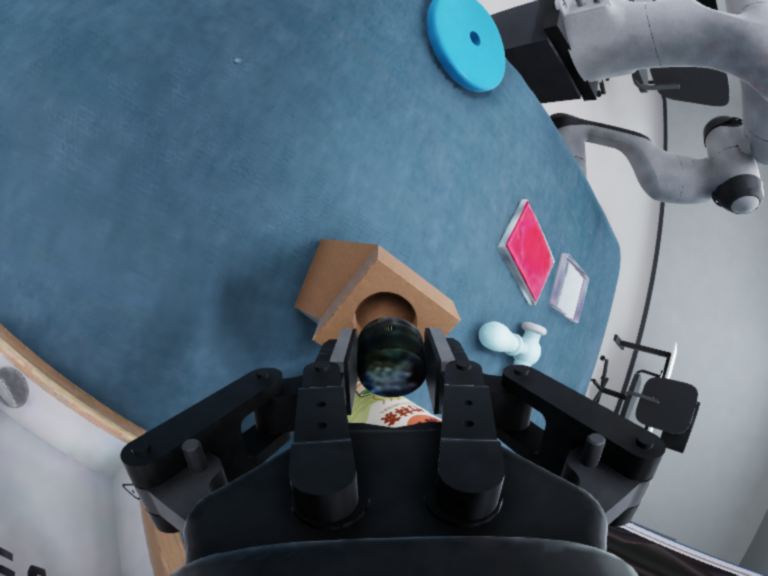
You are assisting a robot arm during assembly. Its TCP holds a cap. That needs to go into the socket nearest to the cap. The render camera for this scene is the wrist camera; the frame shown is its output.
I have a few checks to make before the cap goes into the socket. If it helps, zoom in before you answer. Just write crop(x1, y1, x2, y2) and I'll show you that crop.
crop(320, 230, 480, 390)
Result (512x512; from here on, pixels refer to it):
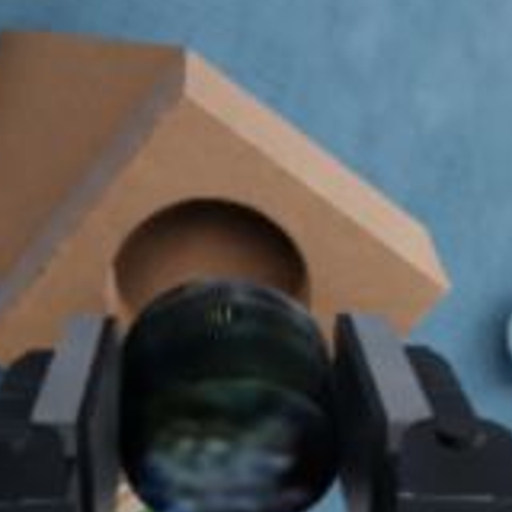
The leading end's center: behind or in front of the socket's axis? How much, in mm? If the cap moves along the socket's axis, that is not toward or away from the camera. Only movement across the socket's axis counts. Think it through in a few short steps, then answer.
Leading end at (225, 359), socket at (209, 295)
Gap along the axis ≈ 26.9 mm
Pushed straight in, it lands at (222, 276)
Its miss has a component of 19.5 px toward the viewer
Scale that way ≈ 5.51 px/mm
Offset = 19.5 / 5.51 = 3.5 mm
Answer: 3.5 mm in front
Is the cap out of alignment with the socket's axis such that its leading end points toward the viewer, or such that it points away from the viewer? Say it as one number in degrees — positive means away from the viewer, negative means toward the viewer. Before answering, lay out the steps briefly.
If it were straight, the cap would be seen about 30° from end-on
It's seen about 42° from end-on
Its tail end leans 42 - 30 = 12° away from the viewer, so its leading end points toward the viewer
Answer: -12
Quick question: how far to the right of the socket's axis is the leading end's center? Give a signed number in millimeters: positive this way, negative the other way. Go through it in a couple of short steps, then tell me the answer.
Leading end at (225, 359), socket at (209, 295)
Gap along the axis ≈ 26.9 mm
Pushed straight in, it lands at (222, 276)
Its miss has a component of 14.0 px to the right
Scale that way ≈ 6.16 px/mm
Offset = 14.0 / 6.16 = 2.3 mm
Answer: 2.3
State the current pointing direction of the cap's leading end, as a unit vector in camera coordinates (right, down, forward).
[-0.03, -0.55, 0.83]
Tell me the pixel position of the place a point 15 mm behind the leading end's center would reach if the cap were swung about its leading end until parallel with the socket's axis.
(227, 417)
